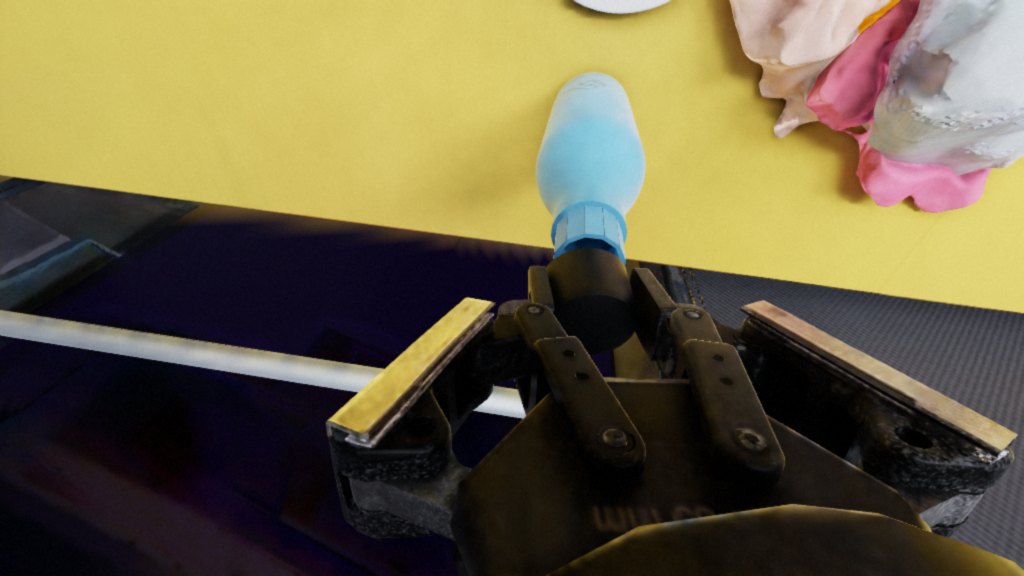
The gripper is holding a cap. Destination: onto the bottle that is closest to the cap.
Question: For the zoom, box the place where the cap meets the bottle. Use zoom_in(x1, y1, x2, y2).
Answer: zoom_in(500, 220, 660, 380)
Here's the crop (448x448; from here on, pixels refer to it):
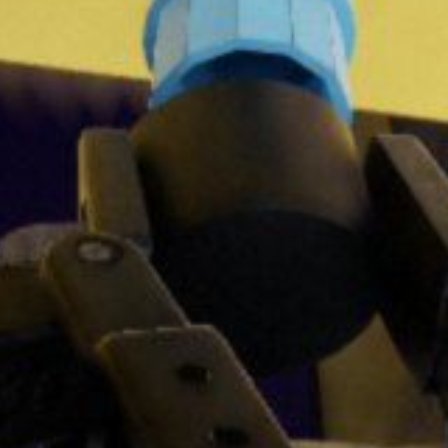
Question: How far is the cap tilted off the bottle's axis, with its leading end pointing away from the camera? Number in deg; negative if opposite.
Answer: -6
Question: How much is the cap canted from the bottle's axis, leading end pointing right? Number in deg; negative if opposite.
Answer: -7
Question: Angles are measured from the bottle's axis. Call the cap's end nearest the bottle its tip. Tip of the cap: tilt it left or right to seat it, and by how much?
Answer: Right by 7°
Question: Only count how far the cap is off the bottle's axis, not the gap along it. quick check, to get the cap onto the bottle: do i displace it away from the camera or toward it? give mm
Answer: toward the camera, 5.0 mm
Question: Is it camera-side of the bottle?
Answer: No.
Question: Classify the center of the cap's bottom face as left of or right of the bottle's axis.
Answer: Left
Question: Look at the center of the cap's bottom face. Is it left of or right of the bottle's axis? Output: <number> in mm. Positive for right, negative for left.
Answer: -2.2
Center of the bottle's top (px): [247, 125]
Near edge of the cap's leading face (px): [233, 77]
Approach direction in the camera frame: [0.14, -0.62, 0.77]
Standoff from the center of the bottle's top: 5.4 mm
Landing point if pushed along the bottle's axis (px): [233, 151]
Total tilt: 9°
